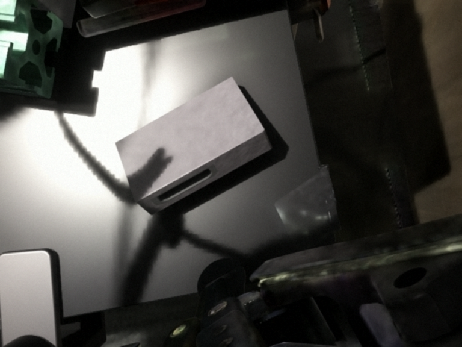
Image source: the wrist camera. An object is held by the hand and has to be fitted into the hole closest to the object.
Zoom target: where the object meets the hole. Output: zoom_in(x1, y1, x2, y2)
zoom_in(80, 140, 260, 320)
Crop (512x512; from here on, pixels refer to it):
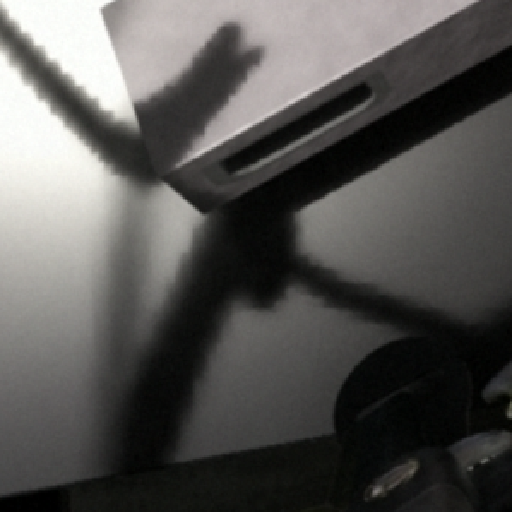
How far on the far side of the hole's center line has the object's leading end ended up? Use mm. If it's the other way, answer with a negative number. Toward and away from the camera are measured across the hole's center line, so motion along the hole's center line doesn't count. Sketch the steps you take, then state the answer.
Leading end at (381, 347), hole at (299, 131)
Gap along the axis ≈ 33.1 mm
Pushed straight in, it lands at (307, 176)
Its miss has a component of 43.8 px further from the camera
Scale that way ≈ 3.38 px/mm
Offset = 43.8 / 3.38 = 13.0 mm
Answer: 13.0
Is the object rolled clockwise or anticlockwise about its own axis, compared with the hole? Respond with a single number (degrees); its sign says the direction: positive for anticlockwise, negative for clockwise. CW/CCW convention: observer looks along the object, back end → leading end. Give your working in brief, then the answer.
Across its leading end, its midline runs from (350, 364) to (411, 331)
Matched to the hole, that would run from (350, 365) to (411, 330)
So it's rolled about 2° clockwise
Answer: -2
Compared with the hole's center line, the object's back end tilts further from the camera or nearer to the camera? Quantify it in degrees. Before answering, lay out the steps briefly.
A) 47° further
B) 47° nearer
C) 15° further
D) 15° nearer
If it were straight, the object would be seen about 66° from end-on
It's seen about 51° from end-on
Its back end leans 66 - 51 = 15° nearer to the camera, so its leading end points further from the camera
Answer: D
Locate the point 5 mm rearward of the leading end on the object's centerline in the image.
(390, 372)
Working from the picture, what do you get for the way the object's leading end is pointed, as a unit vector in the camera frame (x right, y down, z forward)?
[-0.32, -0.59, 0.74]
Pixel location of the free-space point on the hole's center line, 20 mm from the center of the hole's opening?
(344, 234)
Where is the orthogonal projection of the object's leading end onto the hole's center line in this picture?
(376, 309)
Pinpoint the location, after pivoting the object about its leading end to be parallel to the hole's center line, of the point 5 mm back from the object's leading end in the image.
(393, 376)
